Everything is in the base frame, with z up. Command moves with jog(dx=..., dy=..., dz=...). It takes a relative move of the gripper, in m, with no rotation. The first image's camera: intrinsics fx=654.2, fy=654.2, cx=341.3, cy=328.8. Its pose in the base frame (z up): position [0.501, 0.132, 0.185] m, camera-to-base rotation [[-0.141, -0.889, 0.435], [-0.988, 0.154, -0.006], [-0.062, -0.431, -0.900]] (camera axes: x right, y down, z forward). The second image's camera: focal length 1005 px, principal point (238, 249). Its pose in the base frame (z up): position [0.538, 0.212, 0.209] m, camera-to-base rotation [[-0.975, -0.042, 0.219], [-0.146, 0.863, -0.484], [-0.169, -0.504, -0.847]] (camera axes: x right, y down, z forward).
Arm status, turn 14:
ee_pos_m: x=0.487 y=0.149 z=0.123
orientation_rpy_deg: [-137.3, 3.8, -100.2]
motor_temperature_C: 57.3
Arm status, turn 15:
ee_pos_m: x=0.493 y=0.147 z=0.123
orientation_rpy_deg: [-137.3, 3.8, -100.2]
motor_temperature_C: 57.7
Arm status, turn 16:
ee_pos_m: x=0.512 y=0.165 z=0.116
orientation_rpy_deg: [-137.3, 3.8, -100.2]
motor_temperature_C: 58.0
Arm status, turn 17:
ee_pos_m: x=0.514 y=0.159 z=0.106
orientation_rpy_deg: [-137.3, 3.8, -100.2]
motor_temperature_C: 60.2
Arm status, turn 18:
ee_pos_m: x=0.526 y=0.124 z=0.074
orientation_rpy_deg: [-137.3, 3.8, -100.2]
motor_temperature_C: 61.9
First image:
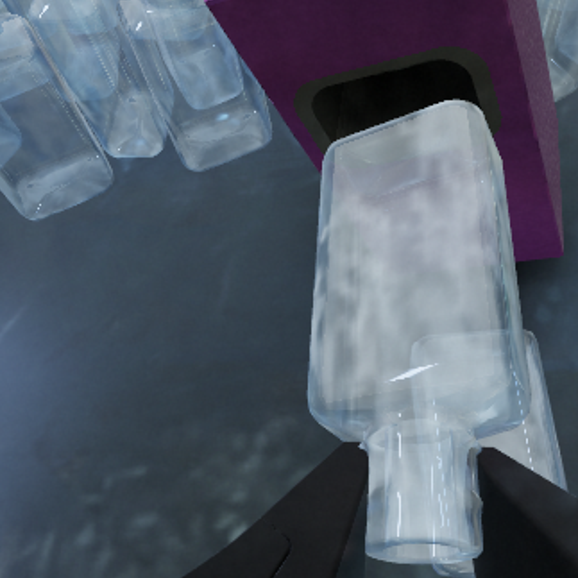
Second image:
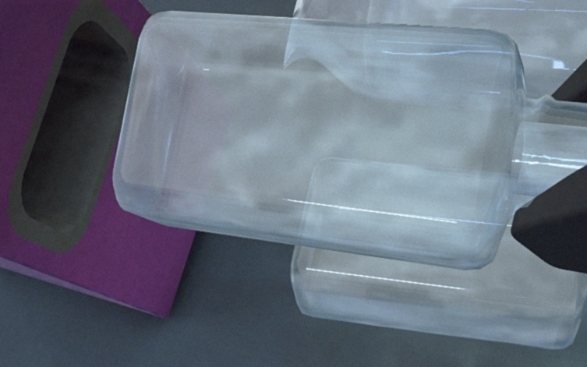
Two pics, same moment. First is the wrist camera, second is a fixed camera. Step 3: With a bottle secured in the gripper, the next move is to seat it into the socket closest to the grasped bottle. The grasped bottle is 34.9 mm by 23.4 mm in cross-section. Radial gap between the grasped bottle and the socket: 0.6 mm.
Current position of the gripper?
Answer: x=0.526 y=0.124 z=0.074

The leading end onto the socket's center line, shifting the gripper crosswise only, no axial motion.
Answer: jog(dx=0.001, dy=0.004, dz=-0.003)

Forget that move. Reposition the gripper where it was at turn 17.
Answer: jog(dx=-0.012, dy=0.035, dz=0.032)
